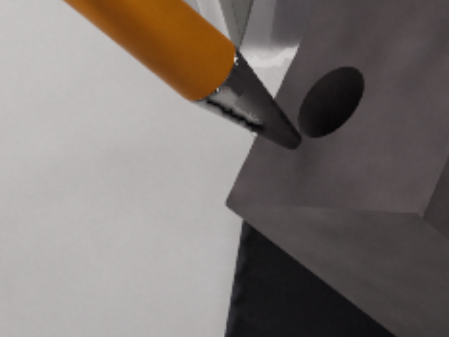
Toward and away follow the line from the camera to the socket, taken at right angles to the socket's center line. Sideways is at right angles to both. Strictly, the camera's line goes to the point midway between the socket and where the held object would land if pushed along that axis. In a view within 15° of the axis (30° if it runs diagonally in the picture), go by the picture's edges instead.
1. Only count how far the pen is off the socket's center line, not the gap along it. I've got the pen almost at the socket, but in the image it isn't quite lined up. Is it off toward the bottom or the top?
bottom
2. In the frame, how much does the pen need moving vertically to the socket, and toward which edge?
7.5 mm, toward the top edge
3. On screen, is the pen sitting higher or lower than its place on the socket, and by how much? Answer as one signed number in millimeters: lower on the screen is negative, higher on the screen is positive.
-7.5 mm
